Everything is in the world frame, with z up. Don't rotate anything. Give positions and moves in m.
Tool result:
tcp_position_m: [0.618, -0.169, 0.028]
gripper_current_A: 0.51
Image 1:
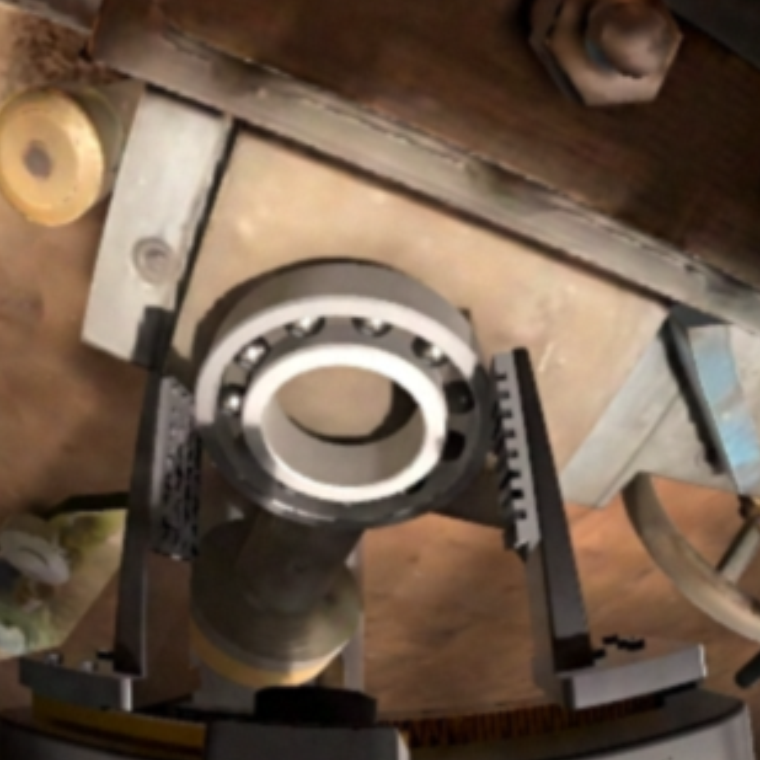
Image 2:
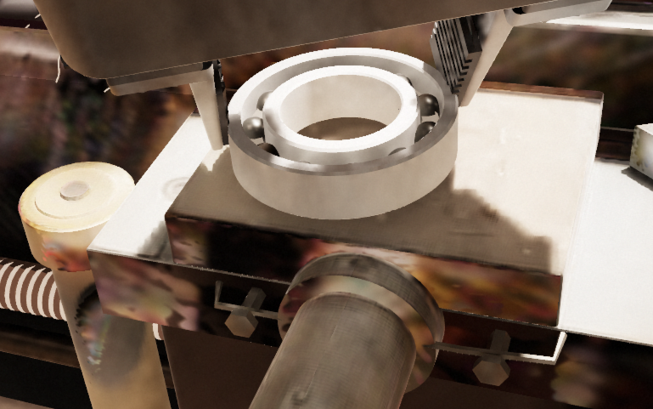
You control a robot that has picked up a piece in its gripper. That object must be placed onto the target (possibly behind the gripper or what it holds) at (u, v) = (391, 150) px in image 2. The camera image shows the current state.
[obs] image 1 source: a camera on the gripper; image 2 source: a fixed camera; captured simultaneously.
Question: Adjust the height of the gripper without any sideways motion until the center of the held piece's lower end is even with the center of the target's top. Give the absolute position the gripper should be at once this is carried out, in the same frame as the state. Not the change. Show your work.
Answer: Now at [0.618, -0.169, 0.028]
Move by [0.000, 0.000, -0.005]
x: 0.618 + 0.000 = 0.618
y: -0.169 + 0.000 = -0.169
z: 0.028 - 0.005 = 0.023
So: [0.618, -0.169, 0.023]

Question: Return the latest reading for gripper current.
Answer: 0.51 A

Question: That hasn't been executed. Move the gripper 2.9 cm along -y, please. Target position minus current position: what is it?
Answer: [0.000, -0.029, 0.000]
